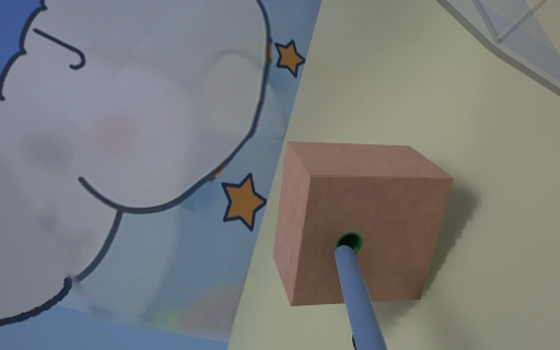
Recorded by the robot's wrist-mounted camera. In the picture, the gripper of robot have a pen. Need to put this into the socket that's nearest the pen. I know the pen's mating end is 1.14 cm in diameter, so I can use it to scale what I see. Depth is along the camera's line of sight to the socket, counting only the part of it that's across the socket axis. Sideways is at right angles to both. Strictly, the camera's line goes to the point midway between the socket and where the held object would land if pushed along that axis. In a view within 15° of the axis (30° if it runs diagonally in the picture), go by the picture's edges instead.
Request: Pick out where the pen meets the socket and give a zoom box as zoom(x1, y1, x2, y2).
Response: zoom(270, 210, 380, 320)
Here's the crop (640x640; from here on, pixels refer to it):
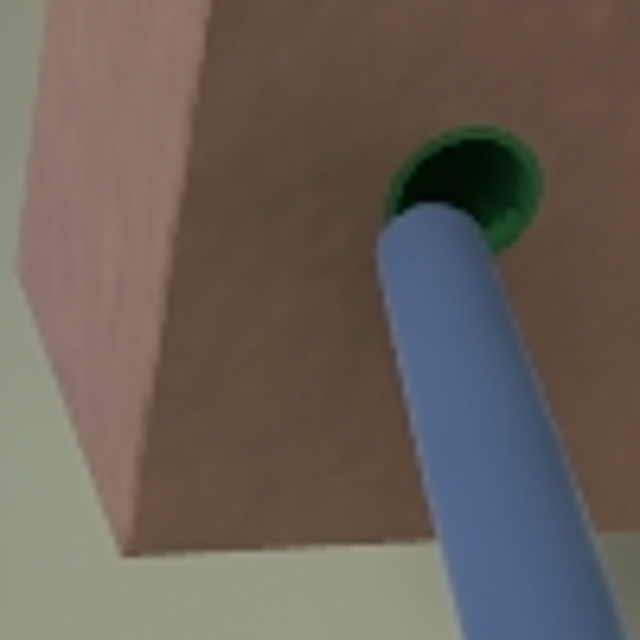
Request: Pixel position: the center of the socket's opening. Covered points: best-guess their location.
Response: [464, 198]
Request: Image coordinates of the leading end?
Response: [426, 239]
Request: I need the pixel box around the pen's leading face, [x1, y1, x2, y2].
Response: [375, 195, 477, 281]
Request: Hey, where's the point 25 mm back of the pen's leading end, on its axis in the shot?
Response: [476, 407]
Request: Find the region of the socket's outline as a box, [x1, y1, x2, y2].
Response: [397, 138, 530, 257]
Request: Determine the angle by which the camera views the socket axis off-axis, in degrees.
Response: 38
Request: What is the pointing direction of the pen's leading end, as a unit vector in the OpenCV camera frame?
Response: [-0.04, -0.41, 0.91]
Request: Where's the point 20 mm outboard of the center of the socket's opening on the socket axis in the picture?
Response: [542, 315]
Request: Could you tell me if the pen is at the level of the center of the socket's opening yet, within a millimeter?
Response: no
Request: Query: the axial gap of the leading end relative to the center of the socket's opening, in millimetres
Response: 10.3
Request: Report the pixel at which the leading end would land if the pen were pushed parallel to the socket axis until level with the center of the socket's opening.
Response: [390, 181]
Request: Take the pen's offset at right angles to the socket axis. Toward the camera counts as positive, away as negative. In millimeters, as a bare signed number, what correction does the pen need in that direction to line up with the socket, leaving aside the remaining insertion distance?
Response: -6.4
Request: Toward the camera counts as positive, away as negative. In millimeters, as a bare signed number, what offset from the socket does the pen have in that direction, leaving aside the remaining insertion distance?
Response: 6.4
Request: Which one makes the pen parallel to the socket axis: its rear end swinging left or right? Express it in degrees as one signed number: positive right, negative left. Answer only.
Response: 9
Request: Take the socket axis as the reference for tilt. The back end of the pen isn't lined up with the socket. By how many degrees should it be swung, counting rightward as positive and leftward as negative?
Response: +9°
